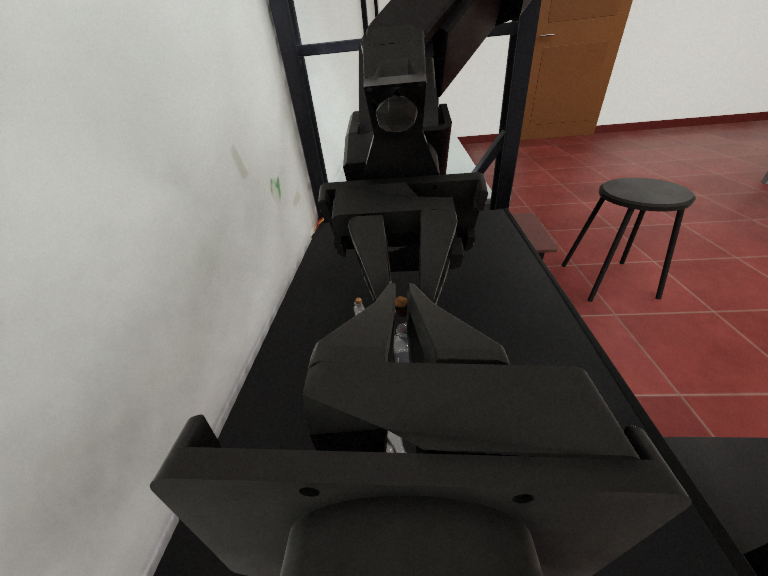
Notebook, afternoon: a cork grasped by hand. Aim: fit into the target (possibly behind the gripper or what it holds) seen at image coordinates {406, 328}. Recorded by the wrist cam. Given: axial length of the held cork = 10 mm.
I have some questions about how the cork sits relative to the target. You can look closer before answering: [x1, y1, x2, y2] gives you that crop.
[370, 280, 470, 380]
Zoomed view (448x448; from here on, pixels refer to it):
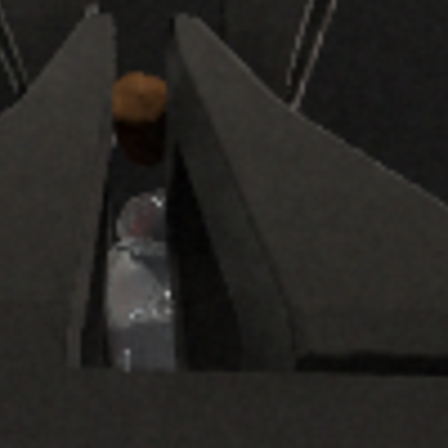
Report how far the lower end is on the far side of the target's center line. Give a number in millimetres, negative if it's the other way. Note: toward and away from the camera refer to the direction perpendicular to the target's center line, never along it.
+5.3
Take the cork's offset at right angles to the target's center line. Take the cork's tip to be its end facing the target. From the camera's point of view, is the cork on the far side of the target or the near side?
The far side
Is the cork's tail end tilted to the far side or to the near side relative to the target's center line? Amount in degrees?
9 deg to the near side
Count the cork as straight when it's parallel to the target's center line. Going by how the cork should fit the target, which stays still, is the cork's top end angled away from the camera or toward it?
The top end is angled 9 degrees toward the camera.
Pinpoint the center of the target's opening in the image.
(161, 219)
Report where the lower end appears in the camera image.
(148, 151)
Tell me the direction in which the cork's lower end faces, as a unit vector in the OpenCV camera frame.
[0.18, 0.69, 0.70]
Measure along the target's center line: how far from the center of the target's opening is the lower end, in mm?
5.9 mm
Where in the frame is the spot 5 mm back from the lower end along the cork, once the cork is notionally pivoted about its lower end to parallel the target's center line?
(146, 119)
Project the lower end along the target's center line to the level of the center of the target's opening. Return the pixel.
(150, 188)
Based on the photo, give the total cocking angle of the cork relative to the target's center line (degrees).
10
